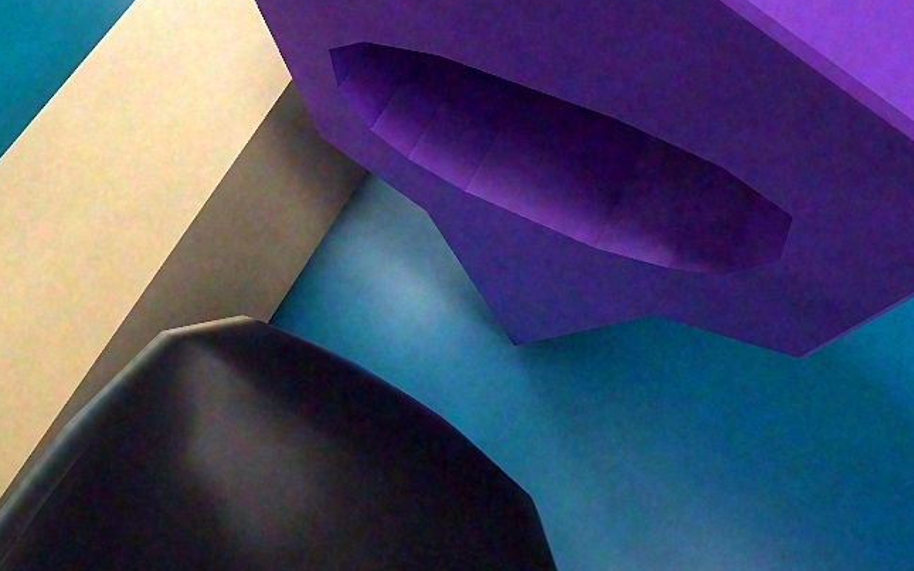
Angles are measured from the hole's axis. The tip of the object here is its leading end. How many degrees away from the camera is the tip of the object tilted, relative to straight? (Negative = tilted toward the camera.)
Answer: 6°
